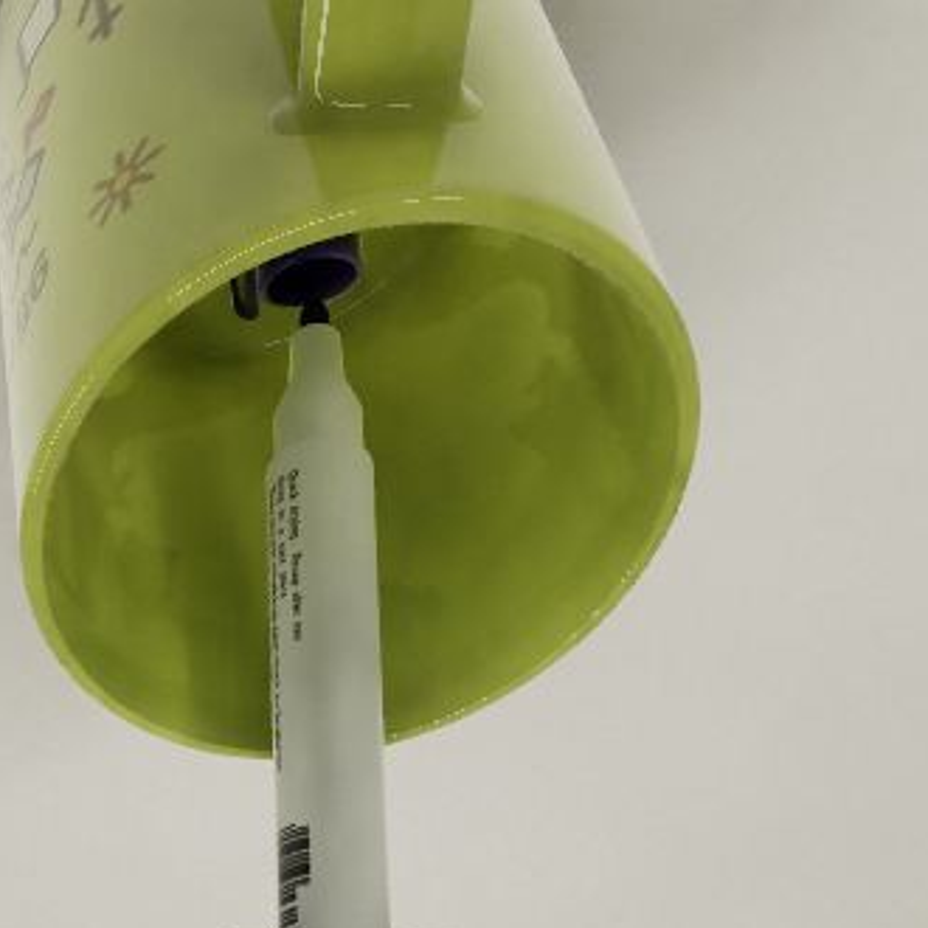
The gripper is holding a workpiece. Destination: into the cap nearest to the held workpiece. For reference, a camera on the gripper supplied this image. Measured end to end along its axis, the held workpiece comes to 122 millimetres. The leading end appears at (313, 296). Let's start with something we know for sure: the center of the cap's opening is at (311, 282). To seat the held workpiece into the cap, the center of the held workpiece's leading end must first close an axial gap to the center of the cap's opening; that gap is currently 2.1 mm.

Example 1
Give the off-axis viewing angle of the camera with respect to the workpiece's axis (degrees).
49 deg

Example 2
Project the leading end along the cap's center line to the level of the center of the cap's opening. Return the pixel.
(312, 281)

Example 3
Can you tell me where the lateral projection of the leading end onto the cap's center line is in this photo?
(313, 297)

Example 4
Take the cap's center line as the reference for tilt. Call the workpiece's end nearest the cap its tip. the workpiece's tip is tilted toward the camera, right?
no

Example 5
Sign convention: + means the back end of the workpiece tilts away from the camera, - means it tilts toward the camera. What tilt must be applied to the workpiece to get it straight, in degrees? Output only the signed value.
+17

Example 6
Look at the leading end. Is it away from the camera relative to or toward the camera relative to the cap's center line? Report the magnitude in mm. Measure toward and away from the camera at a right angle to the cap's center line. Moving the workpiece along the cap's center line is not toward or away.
Toward, 0.2 mm

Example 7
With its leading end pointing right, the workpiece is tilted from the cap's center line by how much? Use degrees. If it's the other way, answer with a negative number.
4

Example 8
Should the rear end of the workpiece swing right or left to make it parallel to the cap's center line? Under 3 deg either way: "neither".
Right
